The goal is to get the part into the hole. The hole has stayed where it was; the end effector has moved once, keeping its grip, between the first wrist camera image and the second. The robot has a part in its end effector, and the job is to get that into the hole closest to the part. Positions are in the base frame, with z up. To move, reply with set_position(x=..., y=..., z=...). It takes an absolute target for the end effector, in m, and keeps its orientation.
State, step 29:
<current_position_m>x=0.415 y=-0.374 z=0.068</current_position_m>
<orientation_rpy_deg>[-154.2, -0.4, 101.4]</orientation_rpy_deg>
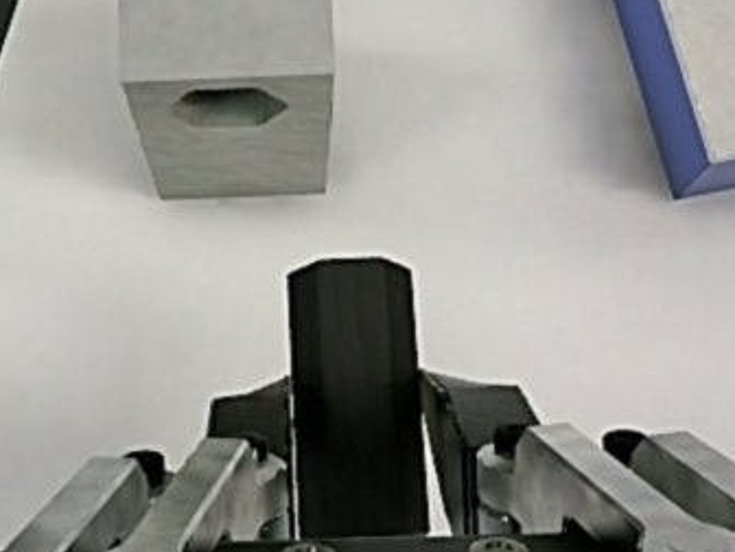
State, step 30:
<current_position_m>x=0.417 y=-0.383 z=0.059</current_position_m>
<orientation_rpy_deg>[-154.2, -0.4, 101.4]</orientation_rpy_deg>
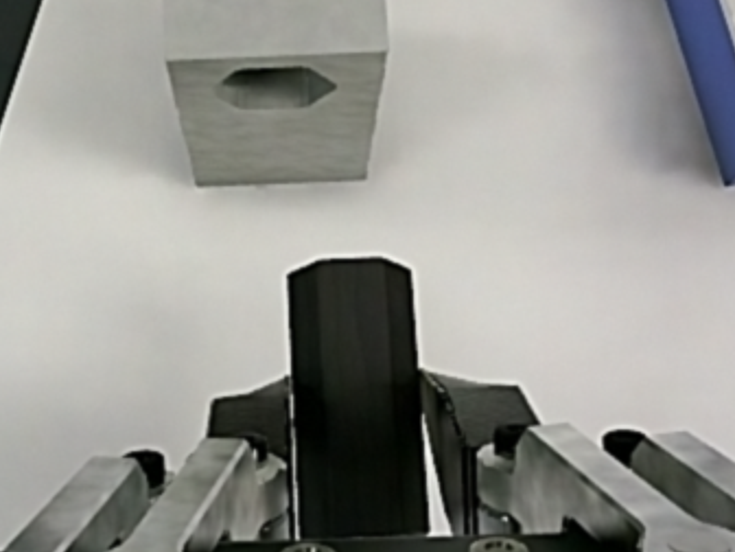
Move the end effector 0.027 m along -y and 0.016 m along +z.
set_position(x=0.417, y=-0.410, z=0.075)
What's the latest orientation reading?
[-154.2, -0.4, 101.4]
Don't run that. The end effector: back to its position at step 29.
set_position(x=0.415, y=-0.374, z=0.068)
